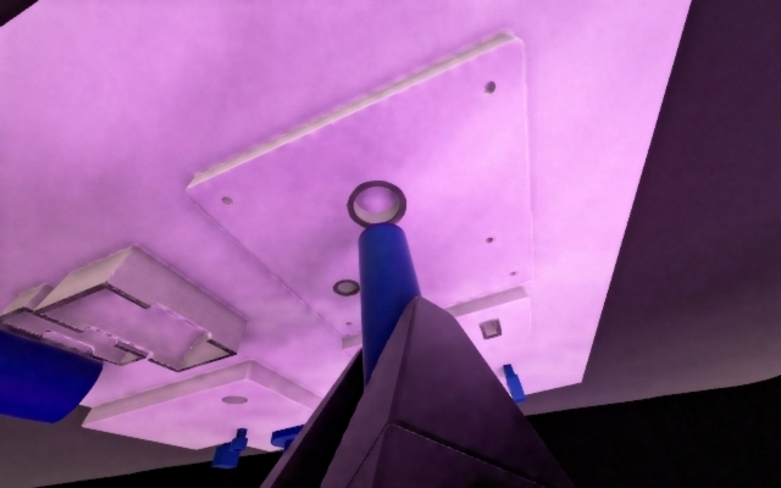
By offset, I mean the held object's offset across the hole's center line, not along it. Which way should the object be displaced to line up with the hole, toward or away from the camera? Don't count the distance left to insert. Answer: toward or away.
toward
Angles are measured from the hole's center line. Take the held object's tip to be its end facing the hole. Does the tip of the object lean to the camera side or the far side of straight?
It leans to the far side, by 4°.
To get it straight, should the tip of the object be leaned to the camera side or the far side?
Lean it 4° to the camera side.
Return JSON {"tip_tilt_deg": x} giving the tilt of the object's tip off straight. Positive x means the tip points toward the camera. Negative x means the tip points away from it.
{"tip_tilt_deg": -4}
